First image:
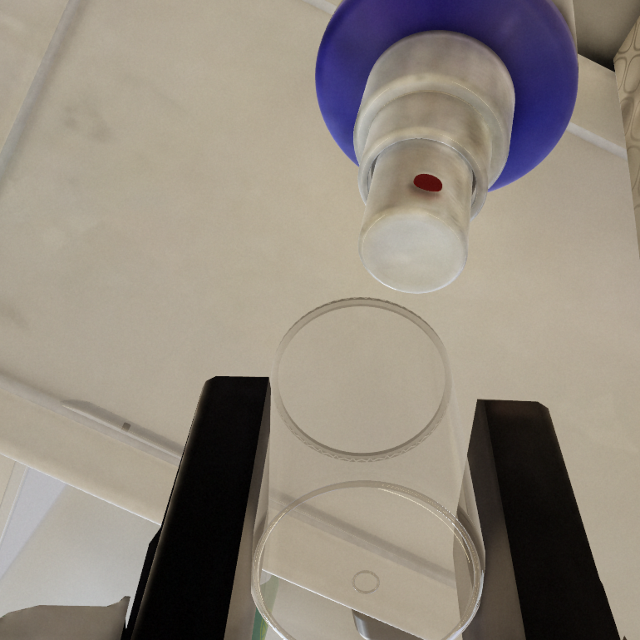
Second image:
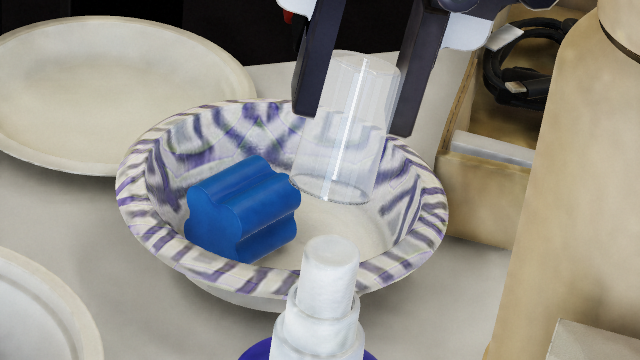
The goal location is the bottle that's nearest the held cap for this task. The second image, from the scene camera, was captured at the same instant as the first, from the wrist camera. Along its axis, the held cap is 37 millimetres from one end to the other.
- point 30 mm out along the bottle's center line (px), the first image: (381, 406)
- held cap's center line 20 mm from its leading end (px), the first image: (363, 470)
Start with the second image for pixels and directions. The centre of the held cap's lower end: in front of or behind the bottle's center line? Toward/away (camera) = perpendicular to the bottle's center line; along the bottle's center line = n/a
in front
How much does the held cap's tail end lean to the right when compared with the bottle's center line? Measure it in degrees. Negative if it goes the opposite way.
7
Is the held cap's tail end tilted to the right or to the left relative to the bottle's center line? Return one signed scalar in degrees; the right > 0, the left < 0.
7
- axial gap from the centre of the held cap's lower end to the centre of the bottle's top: 23 mm
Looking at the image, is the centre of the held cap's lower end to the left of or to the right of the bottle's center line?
left
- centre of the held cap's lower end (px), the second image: (329, 189)
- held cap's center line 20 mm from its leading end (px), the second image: (348, 120)
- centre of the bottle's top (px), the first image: (411, 254)
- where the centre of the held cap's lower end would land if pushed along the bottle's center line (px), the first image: (386, 268)
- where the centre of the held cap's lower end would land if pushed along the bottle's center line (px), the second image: (320, 256)
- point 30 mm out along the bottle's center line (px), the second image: (344, 163)
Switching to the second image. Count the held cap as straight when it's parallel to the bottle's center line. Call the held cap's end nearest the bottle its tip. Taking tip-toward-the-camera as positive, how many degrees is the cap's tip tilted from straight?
19 degrees
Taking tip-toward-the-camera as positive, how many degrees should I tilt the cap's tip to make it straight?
-19 degrees
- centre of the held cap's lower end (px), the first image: (360, 380)
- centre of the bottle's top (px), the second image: (332, 250)
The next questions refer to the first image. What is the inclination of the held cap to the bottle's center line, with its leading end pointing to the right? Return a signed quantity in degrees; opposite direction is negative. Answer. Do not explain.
-7
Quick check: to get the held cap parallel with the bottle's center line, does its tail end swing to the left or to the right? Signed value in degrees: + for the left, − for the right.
7
